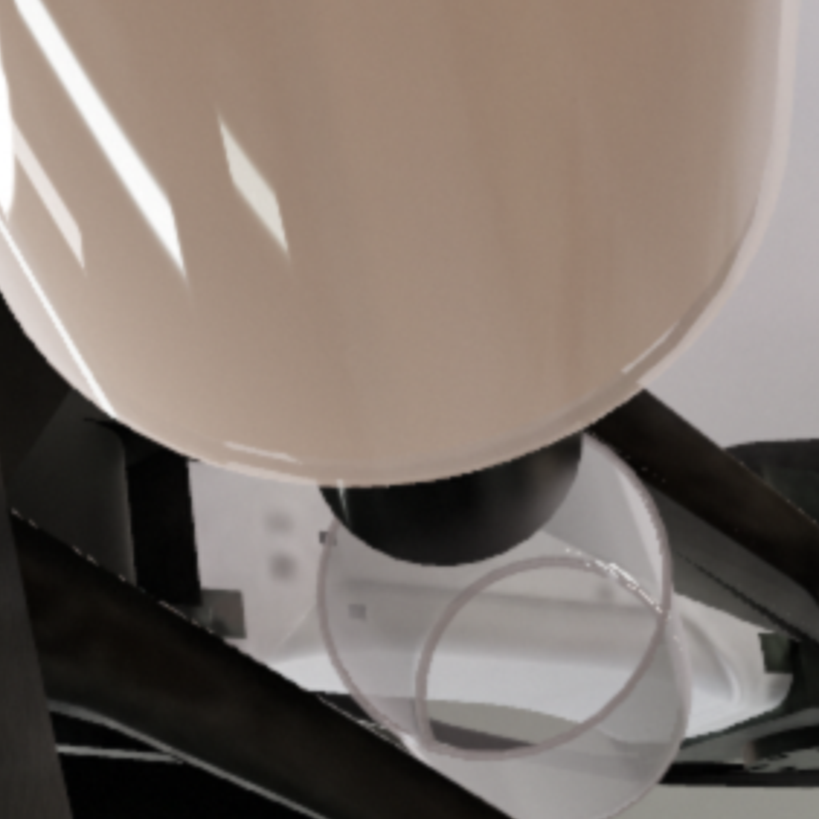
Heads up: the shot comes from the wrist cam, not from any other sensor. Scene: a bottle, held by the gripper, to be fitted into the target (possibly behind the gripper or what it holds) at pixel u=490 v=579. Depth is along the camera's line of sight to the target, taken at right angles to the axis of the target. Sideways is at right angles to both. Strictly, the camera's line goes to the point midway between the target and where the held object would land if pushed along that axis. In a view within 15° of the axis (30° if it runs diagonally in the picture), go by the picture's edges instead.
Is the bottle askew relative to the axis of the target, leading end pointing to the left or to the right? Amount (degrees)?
6° left
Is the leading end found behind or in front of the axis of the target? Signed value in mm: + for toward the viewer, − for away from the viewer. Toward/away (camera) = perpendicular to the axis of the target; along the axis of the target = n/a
-4.4
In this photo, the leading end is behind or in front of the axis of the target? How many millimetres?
4.4 mm behind
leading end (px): (447, 446)
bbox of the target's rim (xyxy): [324, 419, 661, 749]
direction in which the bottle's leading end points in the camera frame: [0.13, 0.50, 0.86]
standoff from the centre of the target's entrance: 11.2 mm
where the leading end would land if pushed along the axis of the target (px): (480, 509)
